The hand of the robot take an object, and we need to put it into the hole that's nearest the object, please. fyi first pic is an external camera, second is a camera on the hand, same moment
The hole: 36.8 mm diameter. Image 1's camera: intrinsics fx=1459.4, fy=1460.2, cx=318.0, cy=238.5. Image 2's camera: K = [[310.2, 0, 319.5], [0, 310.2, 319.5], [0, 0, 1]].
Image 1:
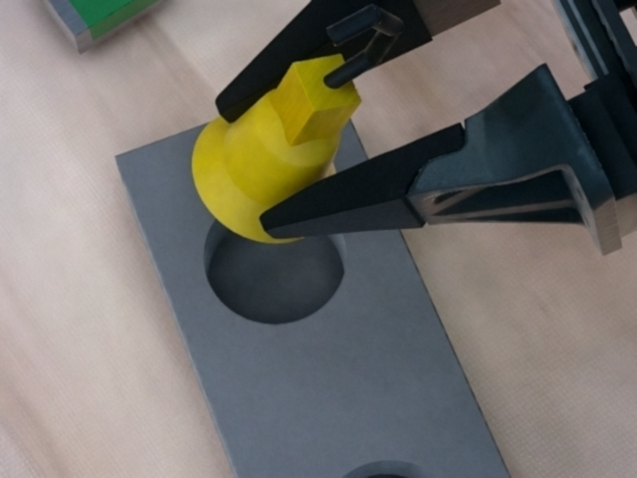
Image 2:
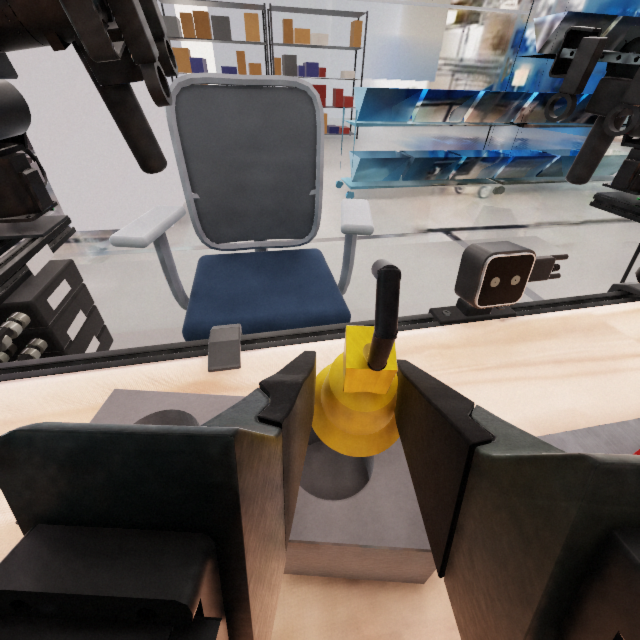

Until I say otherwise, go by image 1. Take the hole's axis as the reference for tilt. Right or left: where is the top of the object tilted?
right
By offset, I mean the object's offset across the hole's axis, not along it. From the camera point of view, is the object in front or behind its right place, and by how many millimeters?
Behind, 7 mm
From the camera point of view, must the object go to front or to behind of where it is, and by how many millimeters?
To front, 7 mm
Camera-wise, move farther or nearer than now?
Nearer
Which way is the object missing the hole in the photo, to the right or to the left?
It's missing it to the left.
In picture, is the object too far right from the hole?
No
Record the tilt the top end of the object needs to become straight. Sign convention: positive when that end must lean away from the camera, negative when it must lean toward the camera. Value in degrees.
-5°
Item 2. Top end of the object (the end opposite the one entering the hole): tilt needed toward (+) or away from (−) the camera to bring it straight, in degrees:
5°
